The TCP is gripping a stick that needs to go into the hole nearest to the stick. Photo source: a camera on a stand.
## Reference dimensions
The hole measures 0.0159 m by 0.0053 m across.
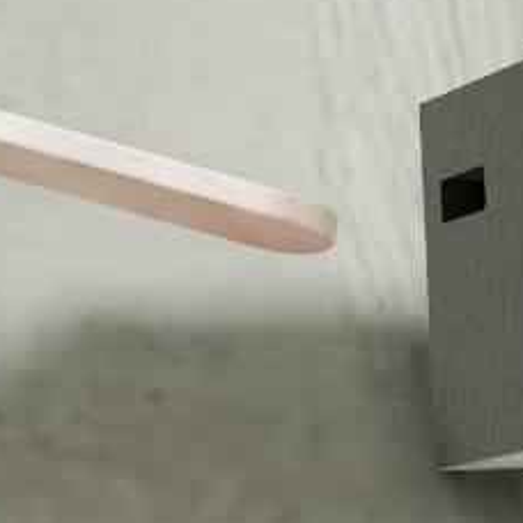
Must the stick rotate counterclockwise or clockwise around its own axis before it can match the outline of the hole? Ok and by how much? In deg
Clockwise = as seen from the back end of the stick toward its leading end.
clockwise, 5°
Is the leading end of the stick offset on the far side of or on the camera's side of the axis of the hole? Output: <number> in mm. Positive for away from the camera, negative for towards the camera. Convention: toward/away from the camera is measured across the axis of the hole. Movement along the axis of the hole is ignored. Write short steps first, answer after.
Leading end at (330, 237), hole at (462, 194)
Gap along the axis ≈ 16.9 mm
Pushed straight in, it lands at (463, 235)
Its miss has a component of 0.7 px towards the camera
Scale that way ≈ 2.78 px/mm
Offset = 0.7 / 2.78 = 0.3 mm
Answer: -0.3
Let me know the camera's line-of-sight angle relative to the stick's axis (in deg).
69°
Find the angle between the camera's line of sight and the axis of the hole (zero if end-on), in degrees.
70°
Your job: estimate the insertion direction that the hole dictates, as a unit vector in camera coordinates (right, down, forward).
[0.94, -0.01, 0.33]
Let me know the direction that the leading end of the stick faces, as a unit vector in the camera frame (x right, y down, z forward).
[0.89, 0.25, 0.38]
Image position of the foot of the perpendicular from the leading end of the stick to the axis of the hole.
(329, 195)
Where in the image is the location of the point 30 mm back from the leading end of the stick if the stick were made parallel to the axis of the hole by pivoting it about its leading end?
(88, 239)
